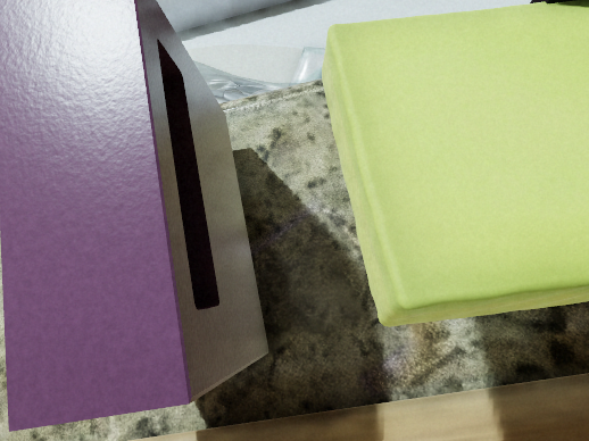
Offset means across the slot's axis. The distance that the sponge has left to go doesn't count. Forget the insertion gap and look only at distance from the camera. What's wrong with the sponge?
Too close to the camera.

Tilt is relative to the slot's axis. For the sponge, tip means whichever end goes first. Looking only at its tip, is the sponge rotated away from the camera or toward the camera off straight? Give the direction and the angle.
Toward the camera, 8°

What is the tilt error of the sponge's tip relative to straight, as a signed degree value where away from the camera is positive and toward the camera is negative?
-8°

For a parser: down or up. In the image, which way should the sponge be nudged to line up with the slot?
up

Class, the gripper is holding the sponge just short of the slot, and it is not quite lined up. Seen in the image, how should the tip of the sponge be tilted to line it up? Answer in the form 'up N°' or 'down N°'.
down 6°

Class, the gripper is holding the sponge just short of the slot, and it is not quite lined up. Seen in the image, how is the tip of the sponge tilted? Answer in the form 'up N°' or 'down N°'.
up 6°
